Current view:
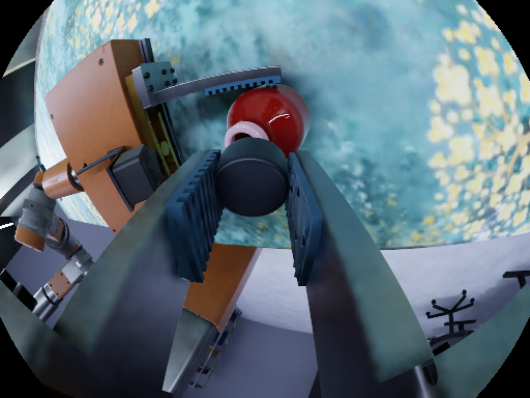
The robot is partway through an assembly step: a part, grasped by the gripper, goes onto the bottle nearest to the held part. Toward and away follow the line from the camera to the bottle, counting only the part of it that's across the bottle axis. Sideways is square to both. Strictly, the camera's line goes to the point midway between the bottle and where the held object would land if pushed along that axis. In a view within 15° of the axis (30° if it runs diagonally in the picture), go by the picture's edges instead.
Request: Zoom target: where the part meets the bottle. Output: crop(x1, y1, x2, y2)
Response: crop(200, 100, 350, 250)
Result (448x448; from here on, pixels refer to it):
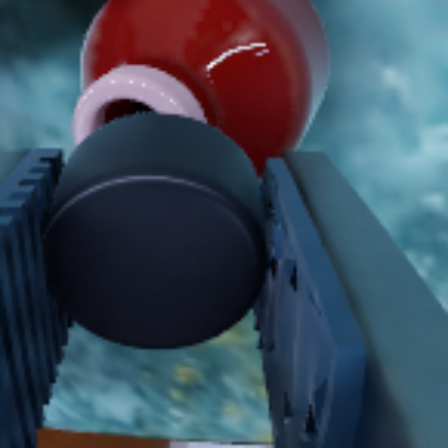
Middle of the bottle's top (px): (130, 144)
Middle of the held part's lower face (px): (159, 205)
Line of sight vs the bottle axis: 37°
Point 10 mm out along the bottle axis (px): (99, 174)
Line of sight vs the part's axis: 33°
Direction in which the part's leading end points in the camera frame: [0.01, -0.66, 0.75]
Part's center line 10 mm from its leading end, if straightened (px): (124, 249)
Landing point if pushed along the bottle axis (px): (201, 152)

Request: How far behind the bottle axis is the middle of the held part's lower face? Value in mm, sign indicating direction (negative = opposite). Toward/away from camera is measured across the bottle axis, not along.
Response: -7.7

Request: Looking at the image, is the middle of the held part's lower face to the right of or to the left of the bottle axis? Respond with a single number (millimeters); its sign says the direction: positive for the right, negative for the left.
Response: 8.7

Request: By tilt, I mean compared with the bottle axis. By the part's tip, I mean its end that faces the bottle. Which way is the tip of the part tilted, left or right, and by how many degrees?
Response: Left, 16 degrees

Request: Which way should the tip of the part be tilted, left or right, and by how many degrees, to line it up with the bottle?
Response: Right, 16 degrees
